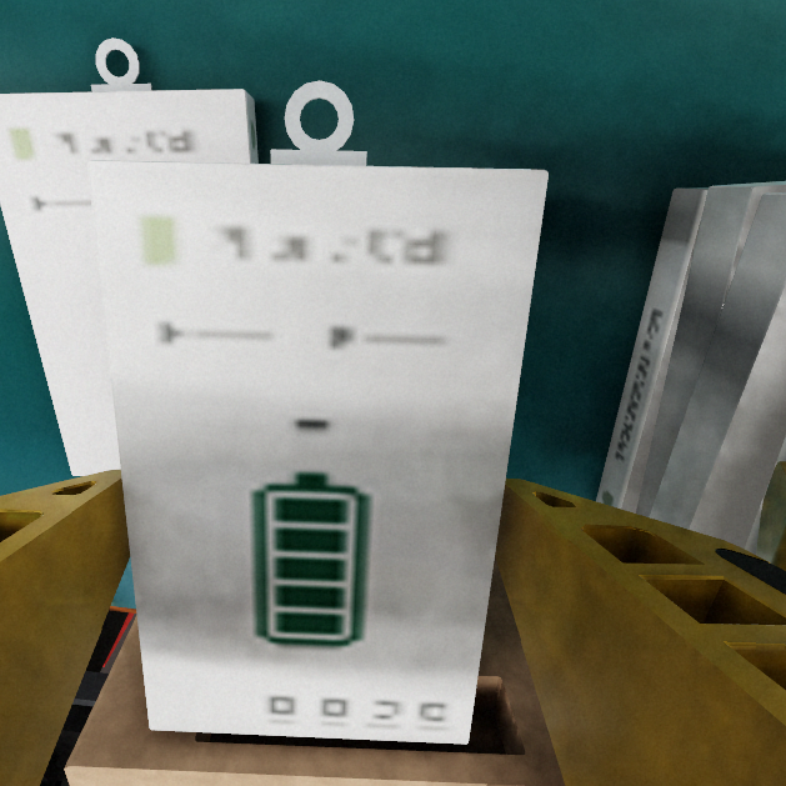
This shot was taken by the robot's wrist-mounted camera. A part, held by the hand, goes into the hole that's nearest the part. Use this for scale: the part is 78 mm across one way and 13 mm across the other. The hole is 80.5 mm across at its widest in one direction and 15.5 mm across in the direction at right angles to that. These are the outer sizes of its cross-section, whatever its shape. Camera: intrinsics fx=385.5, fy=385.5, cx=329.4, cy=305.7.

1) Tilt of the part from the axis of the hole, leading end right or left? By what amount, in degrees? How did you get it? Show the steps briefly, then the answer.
Leading end at (309, 705)
50 mm back along its center line: (312, 544)
If it were straight, that would be at (306, 560)
The difference has a component of 4.8 px right
At about 4.44 px/mm, that's 4.8 / 4.44 = 1.1 mm
Its back end leans asin(1.1 / 50) = 1° that way, so its leading end points left
=> left, 1°
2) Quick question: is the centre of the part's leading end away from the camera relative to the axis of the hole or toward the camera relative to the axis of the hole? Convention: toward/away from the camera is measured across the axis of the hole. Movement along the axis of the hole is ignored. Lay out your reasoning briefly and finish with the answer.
Leading end at (309, 705), hole at (357, 707)
Gap along the axis ≈ 1.5 mm
Pushed straight in, it lands at (309, 709)
Its miss has a component of 3.3 px toward the camera
Scale that way ≈ 4.98 px/mm
Offset = 3.3 / 4.98 = 0.7 mm
=> toward
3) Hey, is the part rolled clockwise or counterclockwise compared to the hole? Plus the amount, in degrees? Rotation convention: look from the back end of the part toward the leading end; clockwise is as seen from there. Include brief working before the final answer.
Across its leading end, its midline runs from (160, 699) to (461, 712)
Matched to the hole, that would run from (160, 698) to (461, 713)
So it's rolled about 0°
=> 0°
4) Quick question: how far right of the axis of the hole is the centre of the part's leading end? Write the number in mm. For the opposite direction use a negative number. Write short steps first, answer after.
Leading end at (309, 705), hole at (357, 707)
Gap along the axis ≈ 1.5 mm
Pushed straight in, it lands at (309, 709)
Its miss has a component of 47.2 px left
Scale that way ≈ 3.83 px/mm
Offset = 47.2 / 3.83 = 12.3 mm
=> -12.3
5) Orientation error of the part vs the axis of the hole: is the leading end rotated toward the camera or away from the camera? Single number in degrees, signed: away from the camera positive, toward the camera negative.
-5
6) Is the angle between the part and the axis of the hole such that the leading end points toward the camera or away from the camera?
toward
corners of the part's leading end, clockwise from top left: (170, 670), (453, 682), (469, 746), (148, 731)
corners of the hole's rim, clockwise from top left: (213, 666), (501, 676), (526, 755), (194, 741)
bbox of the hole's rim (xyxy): [194, 666, 526, 755]
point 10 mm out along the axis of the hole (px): (357, 682)
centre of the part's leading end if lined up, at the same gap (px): (357, 703)
